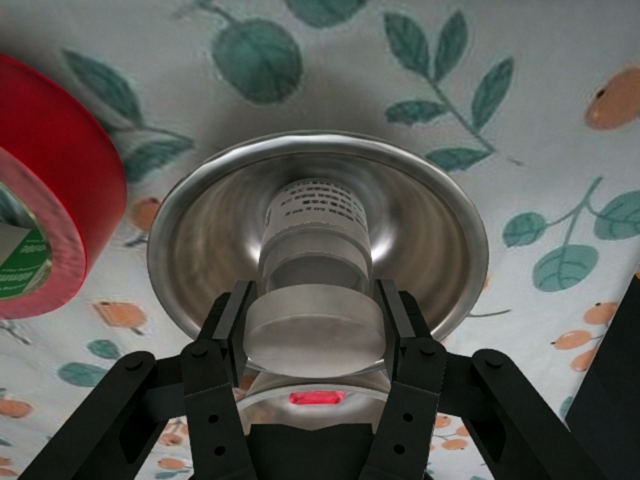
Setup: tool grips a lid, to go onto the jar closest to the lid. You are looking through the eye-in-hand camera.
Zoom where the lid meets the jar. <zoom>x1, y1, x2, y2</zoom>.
<zoom>220, 190, 450, 420</zoom>
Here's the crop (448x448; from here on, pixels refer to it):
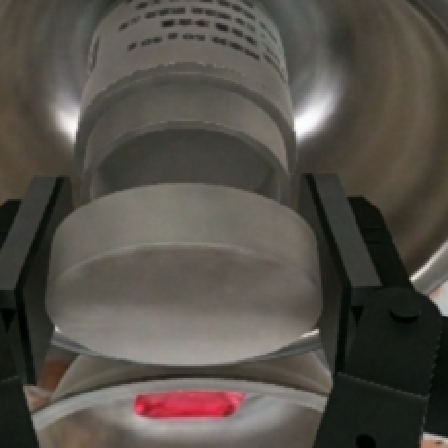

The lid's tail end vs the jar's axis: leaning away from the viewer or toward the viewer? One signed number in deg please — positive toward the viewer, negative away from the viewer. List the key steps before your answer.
Leading end at x=184, y=254
10 mm back along its center line: x=184, y=303
If it were straight, that would be at x=184, y=297
The difference has a component of 6.3 px away from the viewer
At about 3.29 px/mm, that's 6.3 / 3.29 = 1.9 mm
Its tail end leans asin(1.9 / 10) = 11° that way, so its leading end points toward the viewer
=> -11

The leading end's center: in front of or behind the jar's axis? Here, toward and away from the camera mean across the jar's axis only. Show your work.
Leading end at x=184, y=254, jar at x=185, y=199
Gap along the axis ≈ 12.9 mm
Pushed straight on, it lands at x=185, y=205
Its miss has a component of 6.0 px away from the viewer
Scale that way ≈ 3.35 px/mm
Offset = 6.0 / 3.35 = 1.8 mm
=> Behind
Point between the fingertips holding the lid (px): x=185, y=218
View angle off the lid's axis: 62°
